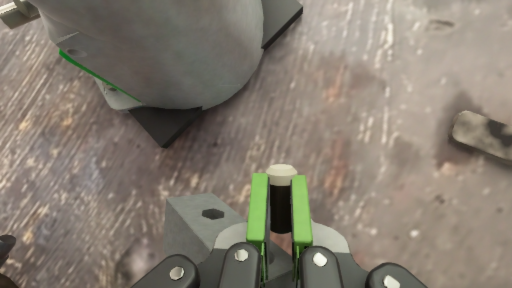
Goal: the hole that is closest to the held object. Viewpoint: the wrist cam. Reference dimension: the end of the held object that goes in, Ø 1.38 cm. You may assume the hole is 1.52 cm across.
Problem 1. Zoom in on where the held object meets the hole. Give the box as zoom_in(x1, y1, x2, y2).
zoom_in(200, 110, 360, 270)
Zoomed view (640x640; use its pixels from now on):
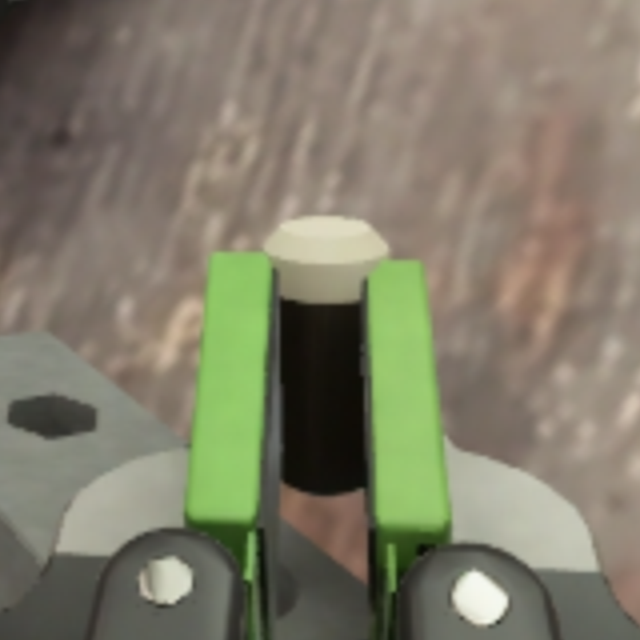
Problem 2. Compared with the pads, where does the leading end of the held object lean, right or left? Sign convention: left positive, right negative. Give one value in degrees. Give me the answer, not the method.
0
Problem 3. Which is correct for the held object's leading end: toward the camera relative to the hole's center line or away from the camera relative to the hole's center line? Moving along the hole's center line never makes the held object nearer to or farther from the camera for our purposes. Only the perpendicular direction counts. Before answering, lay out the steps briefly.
Leading end at (325, 476), hole at (233, 582)
Gap along the axis ≈ 12.6 mm
Pushed straight in, it lands at (310, 574)
Its miss has a component of 22.3 px away from the camera
Scale that way ≈ 4.93 px/mm
Offset = 22.3 / 4.93 = 4.5 mm
So: Away
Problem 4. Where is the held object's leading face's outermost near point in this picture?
(323, 504)
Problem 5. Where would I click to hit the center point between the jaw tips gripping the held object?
(322, 325)
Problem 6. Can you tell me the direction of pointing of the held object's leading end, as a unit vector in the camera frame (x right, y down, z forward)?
[0.01, 0.99, 0.15]
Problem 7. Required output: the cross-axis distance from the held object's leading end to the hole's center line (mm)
9.8 mm
